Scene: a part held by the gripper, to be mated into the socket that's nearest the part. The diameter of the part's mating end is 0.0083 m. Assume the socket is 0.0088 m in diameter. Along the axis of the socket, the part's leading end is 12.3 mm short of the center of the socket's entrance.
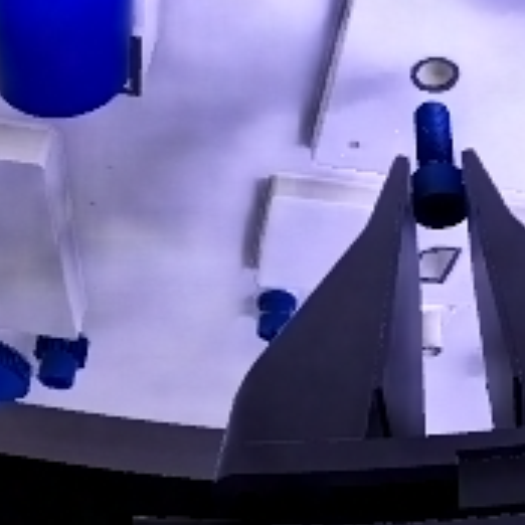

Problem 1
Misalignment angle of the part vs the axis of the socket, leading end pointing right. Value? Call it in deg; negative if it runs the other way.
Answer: -1
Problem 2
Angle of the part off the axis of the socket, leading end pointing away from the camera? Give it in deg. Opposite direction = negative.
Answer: 1
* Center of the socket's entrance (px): (435, 75)
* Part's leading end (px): (431, 113)
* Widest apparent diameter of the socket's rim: 37 px
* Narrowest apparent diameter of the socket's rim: 27 px
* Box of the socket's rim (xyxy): [416, 61, 453, 88]
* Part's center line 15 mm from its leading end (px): (436, 162)
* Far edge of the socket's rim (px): (436, 88)
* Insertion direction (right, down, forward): [-0.04, -0.77, 0.63]
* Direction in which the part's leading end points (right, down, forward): [-0.05, -0.77, 0.64]
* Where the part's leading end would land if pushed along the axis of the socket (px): (428, 76)
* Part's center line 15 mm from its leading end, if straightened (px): (436, 163)
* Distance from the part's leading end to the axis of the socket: 2 mm
